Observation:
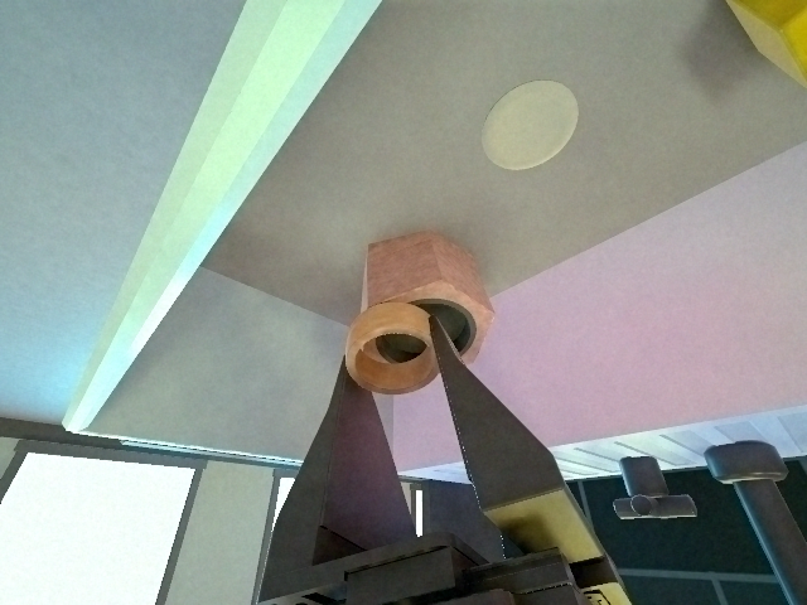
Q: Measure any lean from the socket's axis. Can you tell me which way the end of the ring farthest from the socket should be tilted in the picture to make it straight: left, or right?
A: Right

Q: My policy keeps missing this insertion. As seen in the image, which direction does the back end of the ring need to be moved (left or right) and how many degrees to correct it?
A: Right, 2 degrees

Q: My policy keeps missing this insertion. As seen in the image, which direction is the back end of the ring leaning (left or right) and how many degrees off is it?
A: Left, 2 degrees

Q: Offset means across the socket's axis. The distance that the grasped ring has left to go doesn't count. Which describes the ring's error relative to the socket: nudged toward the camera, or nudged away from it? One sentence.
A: It's nudged toward the camera.

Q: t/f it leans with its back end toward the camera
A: true

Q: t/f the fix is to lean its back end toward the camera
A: false

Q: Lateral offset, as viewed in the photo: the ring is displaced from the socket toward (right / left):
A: Left
